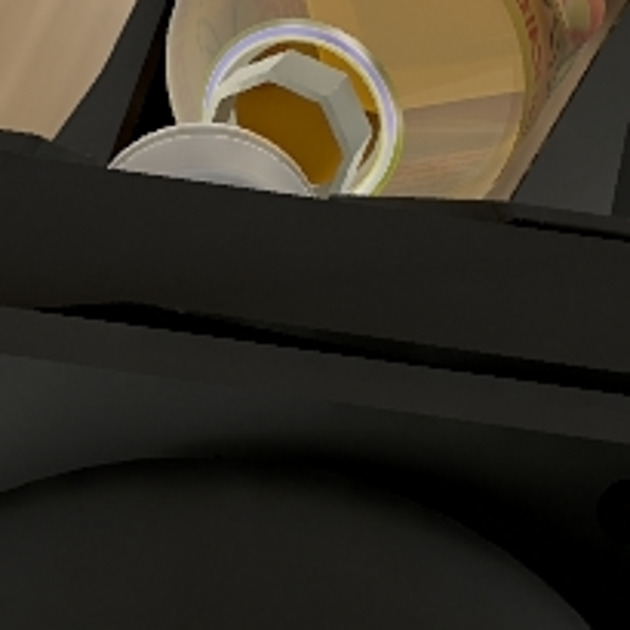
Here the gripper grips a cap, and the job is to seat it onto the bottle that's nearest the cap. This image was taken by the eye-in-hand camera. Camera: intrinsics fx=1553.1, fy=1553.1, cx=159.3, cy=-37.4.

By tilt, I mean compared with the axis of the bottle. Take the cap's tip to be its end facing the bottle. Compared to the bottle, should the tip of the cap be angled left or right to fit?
Right.
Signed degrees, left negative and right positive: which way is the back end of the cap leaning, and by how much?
+18°
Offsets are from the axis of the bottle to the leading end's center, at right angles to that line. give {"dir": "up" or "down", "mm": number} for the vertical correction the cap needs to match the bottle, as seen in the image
{"dir": "up", "mm": 0.7}
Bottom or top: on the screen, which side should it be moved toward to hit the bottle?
top
